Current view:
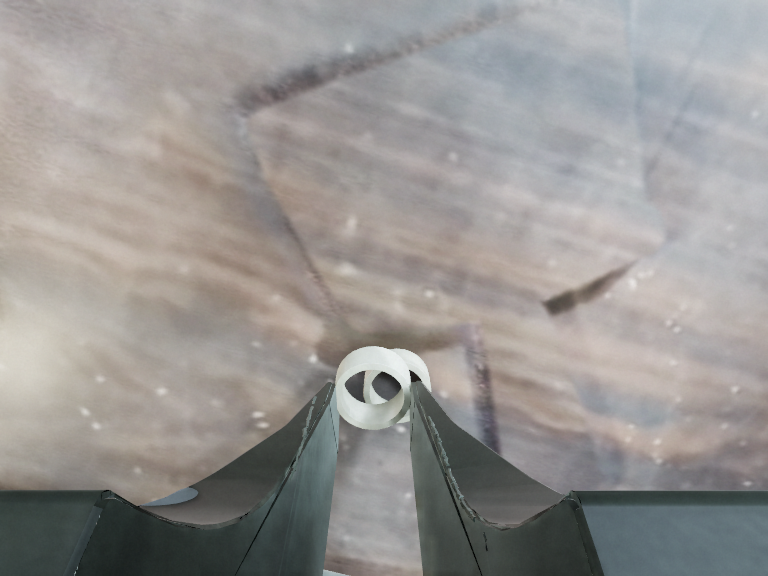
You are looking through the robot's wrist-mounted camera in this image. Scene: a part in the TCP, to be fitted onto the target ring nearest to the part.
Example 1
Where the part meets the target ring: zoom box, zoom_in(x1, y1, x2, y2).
zoom_in(290, 280, 500, 490)
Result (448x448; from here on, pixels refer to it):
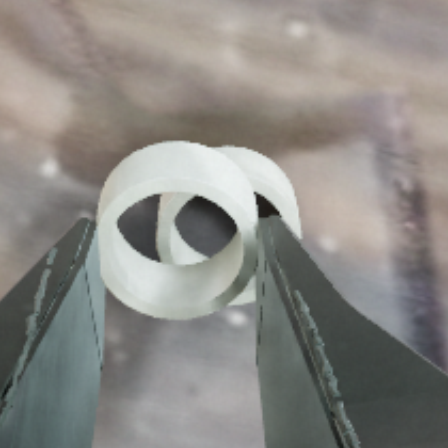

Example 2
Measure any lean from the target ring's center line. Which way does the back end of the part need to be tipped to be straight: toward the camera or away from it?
The back end needs to be tipped toward the camera.

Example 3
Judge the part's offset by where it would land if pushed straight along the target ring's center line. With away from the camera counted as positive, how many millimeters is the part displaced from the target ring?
-9.0 mm

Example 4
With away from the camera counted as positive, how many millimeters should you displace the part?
9.0 mm

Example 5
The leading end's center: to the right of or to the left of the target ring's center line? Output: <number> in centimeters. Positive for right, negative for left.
-0.72

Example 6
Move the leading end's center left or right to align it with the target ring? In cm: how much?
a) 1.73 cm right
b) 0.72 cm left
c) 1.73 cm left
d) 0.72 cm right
d

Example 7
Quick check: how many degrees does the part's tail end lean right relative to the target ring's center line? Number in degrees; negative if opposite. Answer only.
0

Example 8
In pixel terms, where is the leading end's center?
[177, 210]

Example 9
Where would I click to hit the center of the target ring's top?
[228, 240]

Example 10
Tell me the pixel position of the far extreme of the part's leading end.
[177, 277]

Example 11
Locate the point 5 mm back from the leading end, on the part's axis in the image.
[176, 230]

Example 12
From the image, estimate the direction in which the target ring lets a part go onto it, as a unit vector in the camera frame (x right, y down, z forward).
[0.01, -0.25, 0.97]

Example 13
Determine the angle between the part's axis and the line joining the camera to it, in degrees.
31 degrees

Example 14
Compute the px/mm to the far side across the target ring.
6.3

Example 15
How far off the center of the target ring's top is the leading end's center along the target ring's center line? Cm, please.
0.96 cm

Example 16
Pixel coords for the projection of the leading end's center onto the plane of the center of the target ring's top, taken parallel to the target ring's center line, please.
[179, 182]

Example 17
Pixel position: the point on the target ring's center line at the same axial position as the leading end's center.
[230, 272]

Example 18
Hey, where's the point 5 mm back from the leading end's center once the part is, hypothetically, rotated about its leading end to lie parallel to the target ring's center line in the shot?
[176, 226]

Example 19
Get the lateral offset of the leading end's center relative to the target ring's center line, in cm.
1.15 cm
